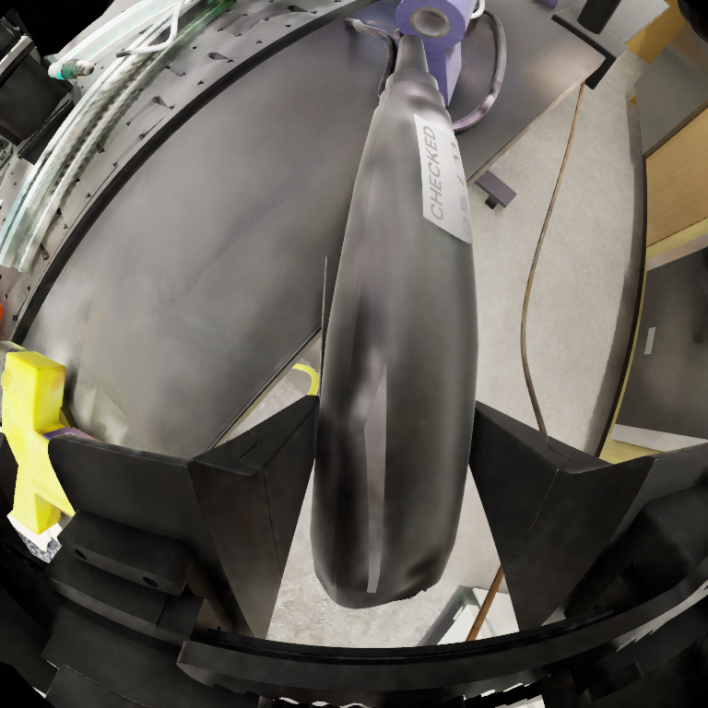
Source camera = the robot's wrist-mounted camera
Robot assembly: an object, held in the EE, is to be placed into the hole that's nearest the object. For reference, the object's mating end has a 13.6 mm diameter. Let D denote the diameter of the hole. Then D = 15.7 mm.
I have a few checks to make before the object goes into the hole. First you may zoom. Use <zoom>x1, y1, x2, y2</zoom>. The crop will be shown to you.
<zoom>330, 0, 460, 130</zoom>
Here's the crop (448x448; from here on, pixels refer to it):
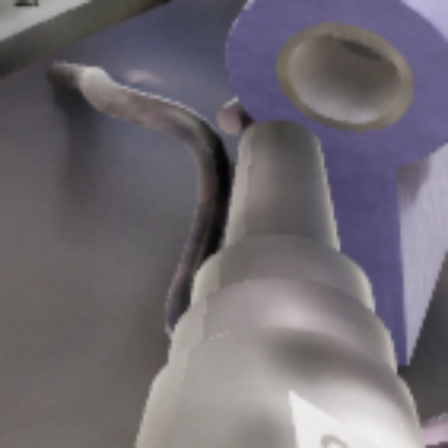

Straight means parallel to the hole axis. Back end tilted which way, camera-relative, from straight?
Away from the camera.

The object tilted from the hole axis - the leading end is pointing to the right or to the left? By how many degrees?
16° left

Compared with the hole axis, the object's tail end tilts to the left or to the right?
Right
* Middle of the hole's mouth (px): [344, 78]
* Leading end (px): [280, 147]
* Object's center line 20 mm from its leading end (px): [281, 243]
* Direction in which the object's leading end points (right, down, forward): [0.07, -1.00, -0.04]
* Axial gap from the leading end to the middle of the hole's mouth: 23.2 mm
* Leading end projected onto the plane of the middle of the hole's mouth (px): [321, 75]
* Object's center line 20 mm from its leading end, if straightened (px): [237, 224]
